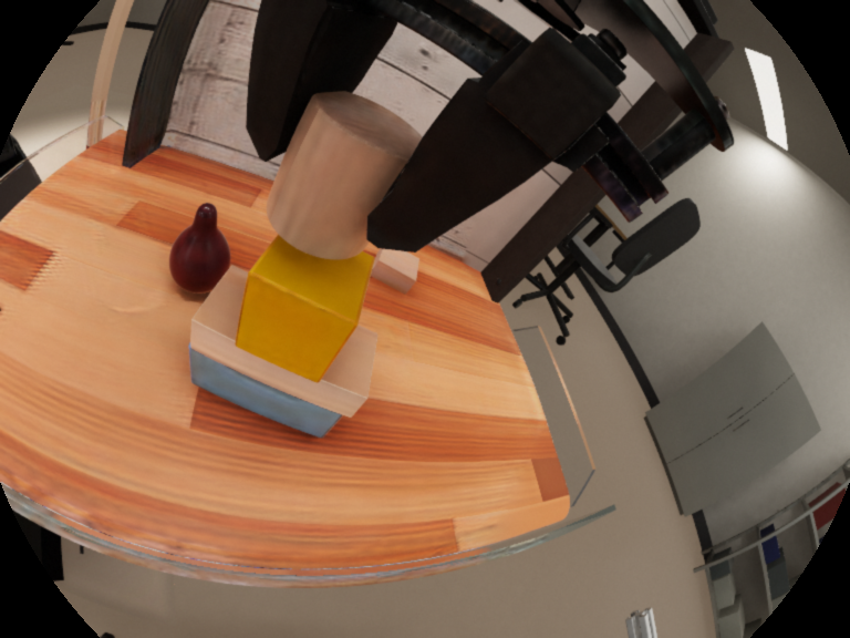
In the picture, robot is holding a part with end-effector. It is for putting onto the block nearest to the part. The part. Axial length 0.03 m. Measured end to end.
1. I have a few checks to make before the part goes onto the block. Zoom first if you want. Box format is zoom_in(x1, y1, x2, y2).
zoom_in(150, 90, 450, 390)
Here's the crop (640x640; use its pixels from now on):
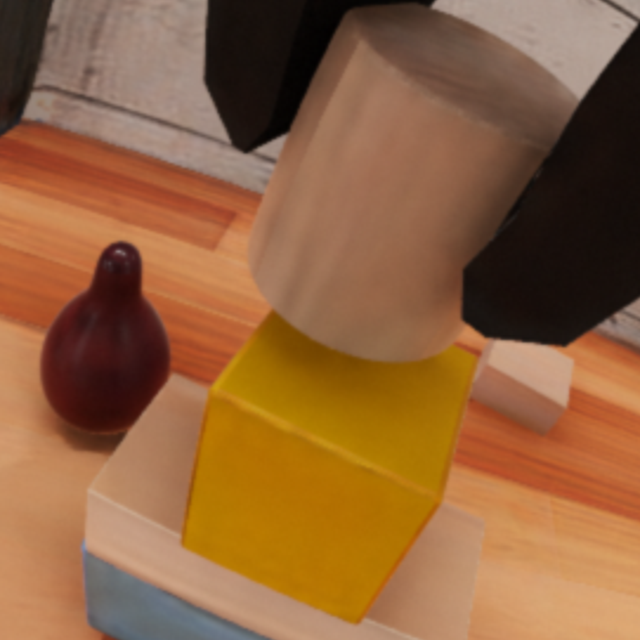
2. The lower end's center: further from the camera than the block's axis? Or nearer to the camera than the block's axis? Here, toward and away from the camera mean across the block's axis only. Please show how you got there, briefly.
Lower end at (359, 274), block at (363, 368)
Gap along the axis ≈ 7.0 mm
Pushed straight on, it lands at (340, 318)
Its miss has a component of 36.2 px further from the camera
Scale that way ≈ 4.75 px/mm
Offset = 36.2 / 4.75 = 7.6 mm
So: further
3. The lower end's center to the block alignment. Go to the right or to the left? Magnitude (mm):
right, 5.4 mm
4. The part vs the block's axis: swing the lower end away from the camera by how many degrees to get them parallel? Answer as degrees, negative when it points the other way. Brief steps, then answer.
If it were straight, the part would be seen about 60° from end-on
It's seen about 54° from end-on
Its tail end leans 60 - 54 = 6° nearer to the camera, so its lower end points further from the camera
So: -6
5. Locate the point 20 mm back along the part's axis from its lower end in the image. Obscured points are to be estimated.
(433, 142)
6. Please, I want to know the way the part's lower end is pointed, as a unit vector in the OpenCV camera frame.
[-0.57, 0.52, 0.63]
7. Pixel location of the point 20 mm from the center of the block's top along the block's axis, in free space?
(434, 232)
